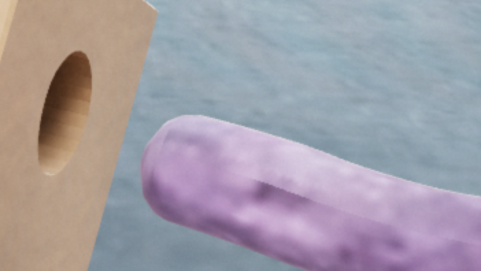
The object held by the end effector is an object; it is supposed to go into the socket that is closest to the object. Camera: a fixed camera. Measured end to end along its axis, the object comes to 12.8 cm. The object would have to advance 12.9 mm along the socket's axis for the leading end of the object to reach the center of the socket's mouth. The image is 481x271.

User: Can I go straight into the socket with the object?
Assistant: No. Tilt the object's back end 4 degrees up in the image, pivoting on its leading end. Move the object 2.8 mm up in the image. Then slide it straight in.
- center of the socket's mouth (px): [65, 113]
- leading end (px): [147, 155]
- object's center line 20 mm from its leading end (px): [286, 200]
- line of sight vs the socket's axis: 70 degrees
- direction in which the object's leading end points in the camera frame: [-0.91, -0.28, 0.29]
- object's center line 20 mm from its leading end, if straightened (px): [290, 190]
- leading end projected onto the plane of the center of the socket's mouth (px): [58, 133]
